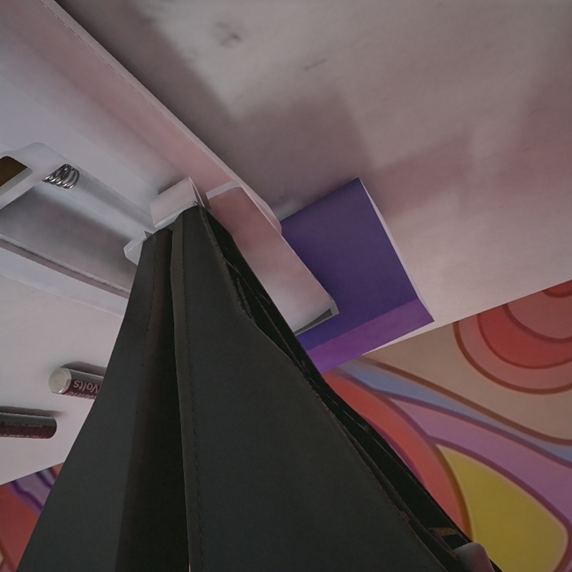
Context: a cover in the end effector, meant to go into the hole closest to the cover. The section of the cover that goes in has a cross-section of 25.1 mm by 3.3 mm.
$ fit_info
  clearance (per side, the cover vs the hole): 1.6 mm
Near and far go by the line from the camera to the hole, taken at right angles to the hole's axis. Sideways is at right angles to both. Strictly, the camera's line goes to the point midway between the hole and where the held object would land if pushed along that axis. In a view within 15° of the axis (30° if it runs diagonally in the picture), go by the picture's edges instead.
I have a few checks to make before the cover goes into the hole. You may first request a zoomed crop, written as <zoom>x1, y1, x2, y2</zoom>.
<zoom>80, 40, 420, 380</zoom>
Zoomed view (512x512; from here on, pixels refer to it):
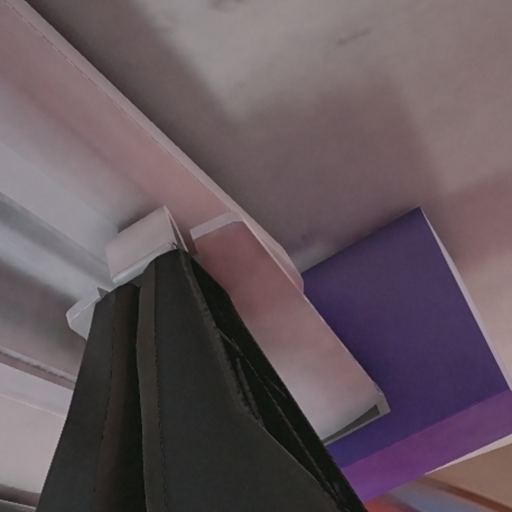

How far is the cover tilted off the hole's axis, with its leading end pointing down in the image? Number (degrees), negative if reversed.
6.4

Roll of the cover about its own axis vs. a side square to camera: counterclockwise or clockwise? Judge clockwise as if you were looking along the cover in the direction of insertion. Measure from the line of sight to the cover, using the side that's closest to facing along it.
Clockwise

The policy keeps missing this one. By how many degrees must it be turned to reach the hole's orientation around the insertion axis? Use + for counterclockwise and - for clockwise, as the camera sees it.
-4.6°

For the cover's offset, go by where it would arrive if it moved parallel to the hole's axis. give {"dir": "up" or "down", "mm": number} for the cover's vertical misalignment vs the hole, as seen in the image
{"dir": "up", "mm": 2.0}

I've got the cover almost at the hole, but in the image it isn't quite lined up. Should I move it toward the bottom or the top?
bottom

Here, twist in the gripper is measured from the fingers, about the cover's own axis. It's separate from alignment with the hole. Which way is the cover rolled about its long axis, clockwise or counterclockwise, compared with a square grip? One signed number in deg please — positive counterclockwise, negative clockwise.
2.1

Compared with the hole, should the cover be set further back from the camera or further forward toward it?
Further back

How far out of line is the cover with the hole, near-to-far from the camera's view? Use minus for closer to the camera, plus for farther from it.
-3.2 mm
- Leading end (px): [327, 430]
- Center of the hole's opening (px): [309, 433]
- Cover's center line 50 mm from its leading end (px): [194, 307]
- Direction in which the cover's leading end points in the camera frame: [0.37, 0.39, 0.84]
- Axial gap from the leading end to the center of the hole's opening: 0.5 mm
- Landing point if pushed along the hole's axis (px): [328, 431]
